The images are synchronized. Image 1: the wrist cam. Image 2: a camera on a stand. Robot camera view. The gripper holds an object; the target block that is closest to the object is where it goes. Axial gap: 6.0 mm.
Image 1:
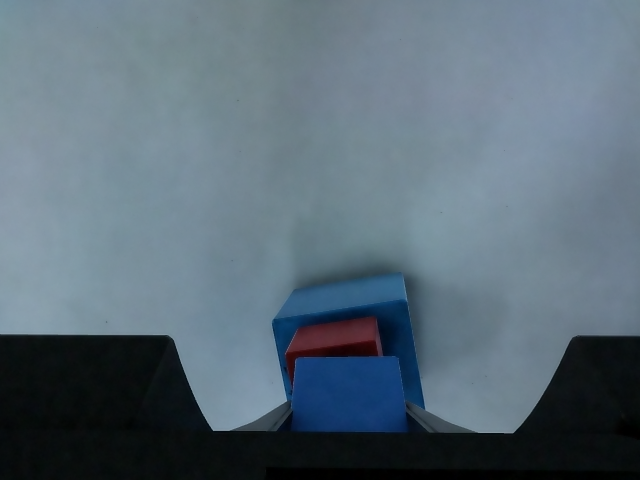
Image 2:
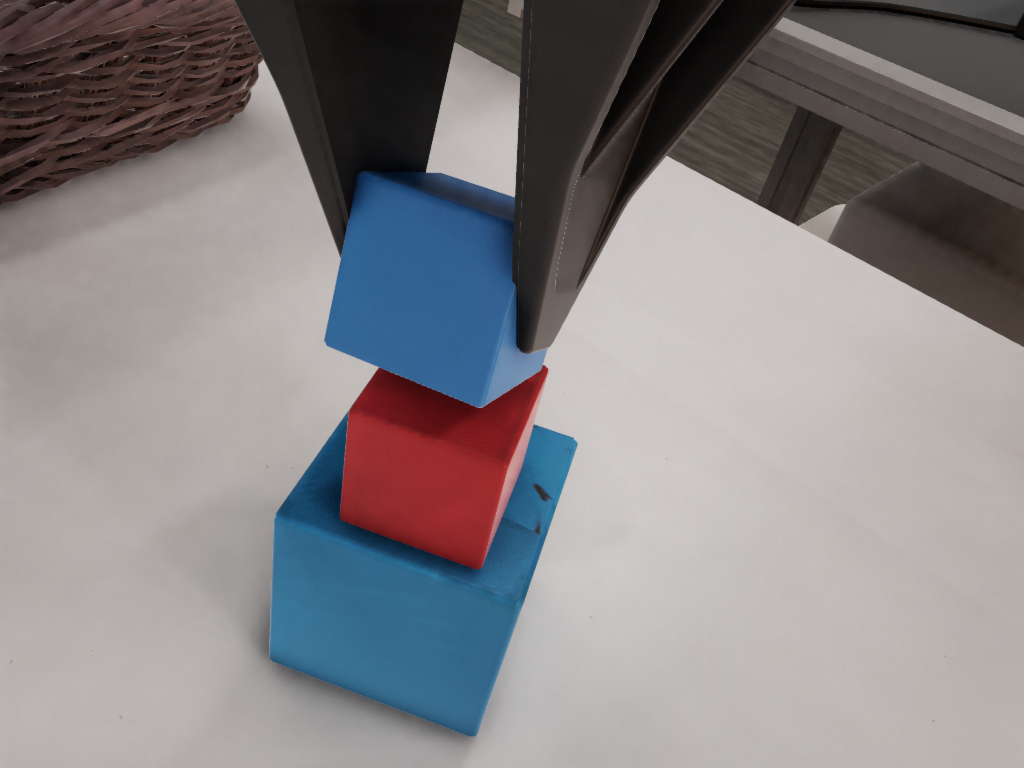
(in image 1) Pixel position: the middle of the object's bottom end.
[347, 393]

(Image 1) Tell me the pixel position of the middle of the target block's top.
[338, 392]

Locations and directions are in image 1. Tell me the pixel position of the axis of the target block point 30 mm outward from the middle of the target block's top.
[328, 440]

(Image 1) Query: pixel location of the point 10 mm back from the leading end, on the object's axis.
[347, 419]

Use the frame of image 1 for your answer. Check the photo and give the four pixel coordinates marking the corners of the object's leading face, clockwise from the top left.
[295, 356], [398, 354], [395, 429], [300, 429]

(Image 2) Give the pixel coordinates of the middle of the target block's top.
[455, 386]

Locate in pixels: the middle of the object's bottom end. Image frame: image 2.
[438, 359]

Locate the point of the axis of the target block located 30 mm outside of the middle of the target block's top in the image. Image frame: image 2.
[484, 242]

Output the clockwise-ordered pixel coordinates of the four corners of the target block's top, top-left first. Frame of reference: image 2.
[411, 317], [551, 365], [508, 467], [345, 410]

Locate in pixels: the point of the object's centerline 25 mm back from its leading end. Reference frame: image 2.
[474, 219]

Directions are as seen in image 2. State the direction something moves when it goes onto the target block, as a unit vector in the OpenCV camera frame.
[-0.20, 0.75, 0.63]

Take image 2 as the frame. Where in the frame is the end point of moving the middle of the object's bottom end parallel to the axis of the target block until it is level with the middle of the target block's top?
[433, 385]

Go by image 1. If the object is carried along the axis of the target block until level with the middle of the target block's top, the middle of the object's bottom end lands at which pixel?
[348, 386]

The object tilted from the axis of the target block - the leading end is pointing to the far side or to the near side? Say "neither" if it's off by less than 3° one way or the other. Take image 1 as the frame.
near side

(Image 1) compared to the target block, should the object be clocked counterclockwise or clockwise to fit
counterclockwise

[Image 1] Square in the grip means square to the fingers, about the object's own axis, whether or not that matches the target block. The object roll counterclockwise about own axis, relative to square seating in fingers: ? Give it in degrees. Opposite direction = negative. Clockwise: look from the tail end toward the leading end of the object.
+1

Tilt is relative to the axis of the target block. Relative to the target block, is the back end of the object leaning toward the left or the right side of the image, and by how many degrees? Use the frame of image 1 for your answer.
Toward the right side, 7 degrees

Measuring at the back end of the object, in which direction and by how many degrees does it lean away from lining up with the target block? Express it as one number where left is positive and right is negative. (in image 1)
-7°

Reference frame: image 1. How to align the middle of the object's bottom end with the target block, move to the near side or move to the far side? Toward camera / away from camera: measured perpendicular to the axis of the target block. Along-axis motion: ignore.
far side

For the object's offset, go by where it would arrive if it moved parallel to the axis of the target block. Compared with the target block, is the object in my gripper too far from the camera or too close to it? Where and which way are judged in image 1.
It's too close to the camera.
